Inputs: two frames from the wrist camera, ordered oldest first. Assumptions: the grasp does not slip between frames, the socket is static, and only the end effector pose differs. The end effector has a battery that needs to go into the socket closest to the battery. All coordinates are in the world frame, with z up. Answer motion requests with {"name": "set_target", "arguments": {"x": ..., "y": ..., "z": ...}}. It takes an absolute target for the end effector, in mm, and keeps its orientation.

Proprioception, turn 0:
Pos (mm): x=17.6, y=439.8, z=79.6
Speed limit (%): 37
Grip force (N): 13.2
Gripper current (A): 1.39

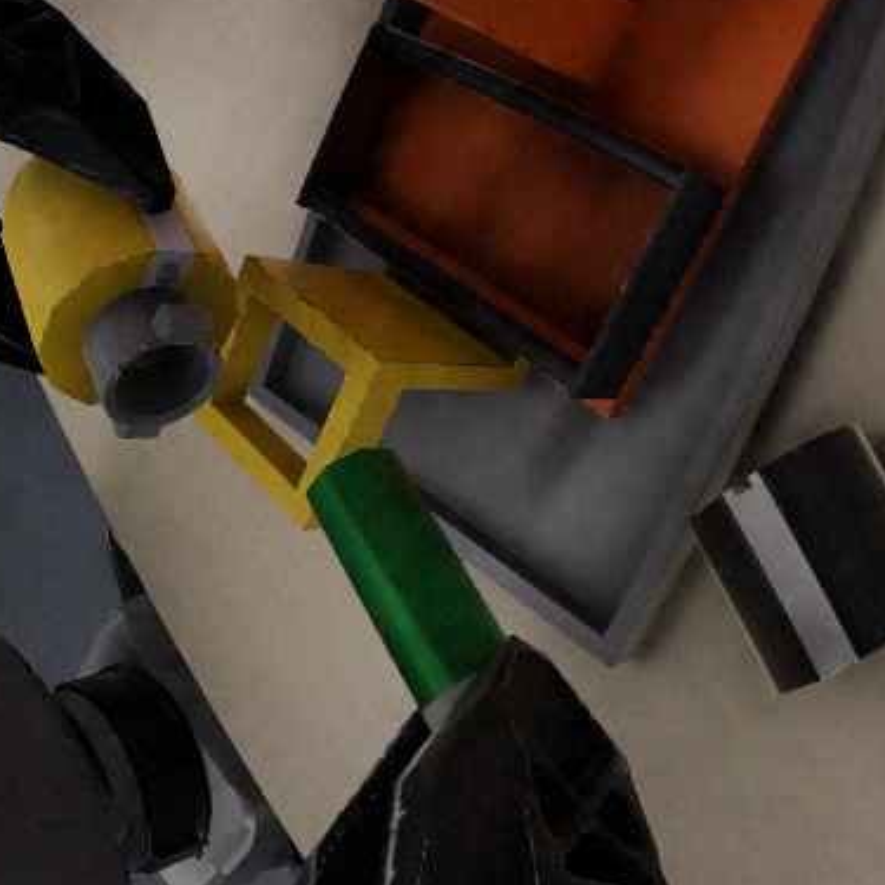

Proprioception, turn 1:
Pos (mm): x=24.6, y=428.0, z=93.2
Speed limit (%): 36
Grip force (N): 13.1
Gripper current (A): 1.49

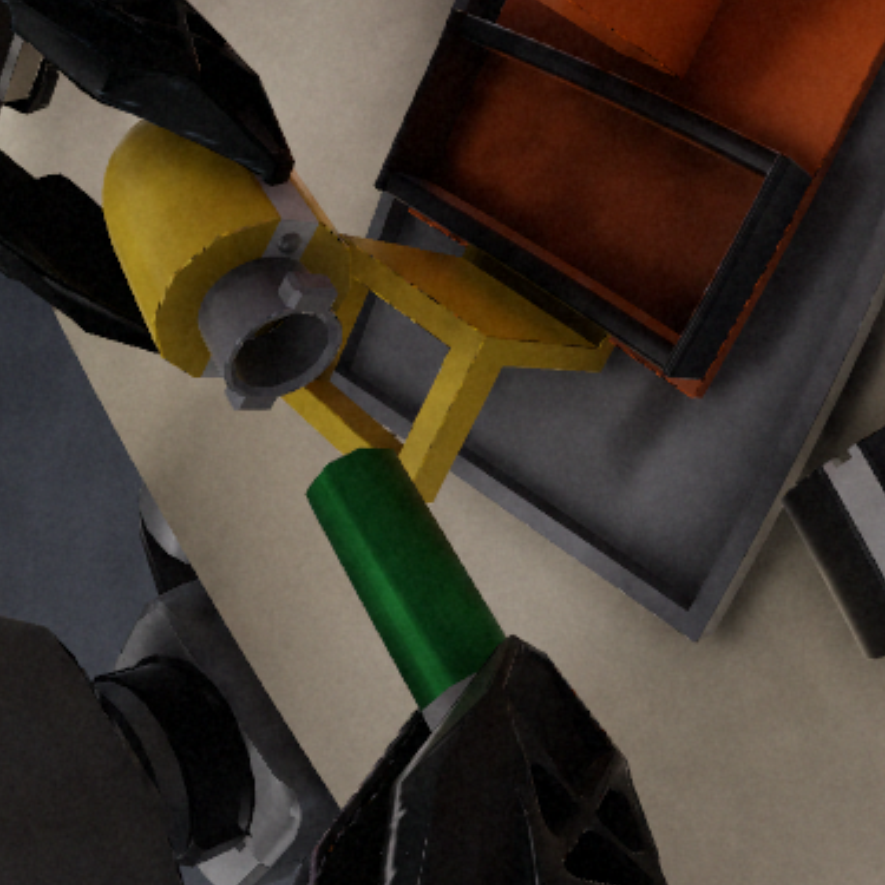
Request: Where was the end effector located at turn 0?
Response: x=17.6, y=439.8, z=79.6
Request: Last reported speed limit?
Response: 36%
